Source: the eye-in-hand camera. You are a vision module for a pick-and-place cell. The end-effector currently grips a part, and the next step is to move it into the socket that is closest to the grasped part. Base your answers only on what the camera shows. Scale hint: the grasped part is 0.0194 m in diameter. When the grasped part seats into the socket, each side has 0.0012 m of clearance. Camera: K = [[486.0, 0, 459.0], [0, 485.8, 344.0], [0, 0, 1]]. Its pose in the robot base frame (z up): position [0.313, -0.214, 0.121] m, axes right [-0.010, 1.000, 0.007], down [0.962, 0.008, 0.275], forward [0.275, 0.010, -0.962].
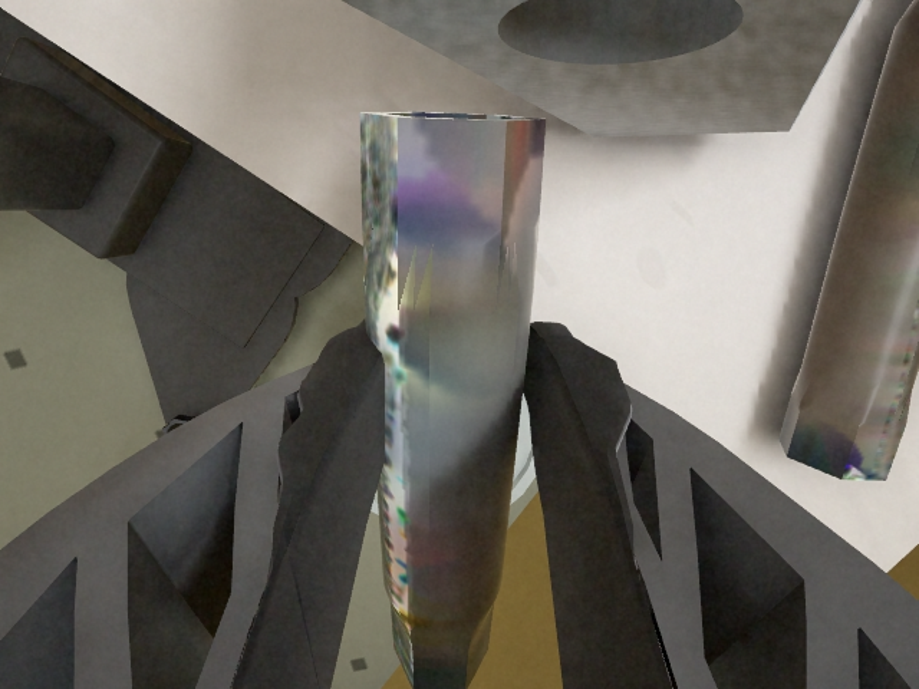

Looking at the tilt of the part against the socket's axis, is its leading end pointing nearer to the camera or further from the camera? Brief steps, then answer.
If it were straight, the part would be seen about 81° from end-on
It's seen about 92° from end-on
Its back end leans 92 - 81 = 11° further from the camera, so its leading end points nearer to the camera
So: Nearer

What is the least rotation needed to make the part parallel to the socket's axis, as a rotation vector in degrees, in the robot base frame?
[0, -12, -1]

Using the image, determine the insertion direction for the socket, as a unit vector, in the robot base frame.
[-1.00, 0.03, 0.00]

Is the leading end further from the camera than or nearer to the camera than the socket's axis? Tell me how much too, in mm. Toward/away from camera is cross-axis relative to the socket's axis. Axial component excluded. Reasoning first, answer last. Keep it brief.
Leading end at (453, 115), socket at (612, 31)
Gap along the axis ≈ 7.9 mm
Pushed straight in, it lands at (456, 22)
Its miss has a component of 8.6 px nearer to the camera
Scale that way ≈ 3.81 px/mm
Offset = 8.6 / 3.81 = 2.3 mm
So: Nearer, 2.3 mm

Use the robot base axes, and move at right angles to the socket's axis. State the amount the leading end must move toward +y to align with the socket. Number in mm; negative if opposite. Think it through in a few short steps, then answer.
Move to the right ≈ 14.6 mm, along [0.03, 0.99, 0.13]
Move further from the camera ≈ 2.3 mm, along [0.00, 0.13, -0.99]
y: 14.6 × 0.99 + 2.3 × 0.13 = 14.8 mm
So: 14.8
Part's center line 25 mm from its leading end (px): (448, 342)
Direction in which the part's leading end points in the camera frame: [0.03, -0.89, -0.46]
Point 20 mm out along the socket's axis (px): (588, 246)
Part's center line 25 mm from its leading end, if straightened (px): (445, 358)
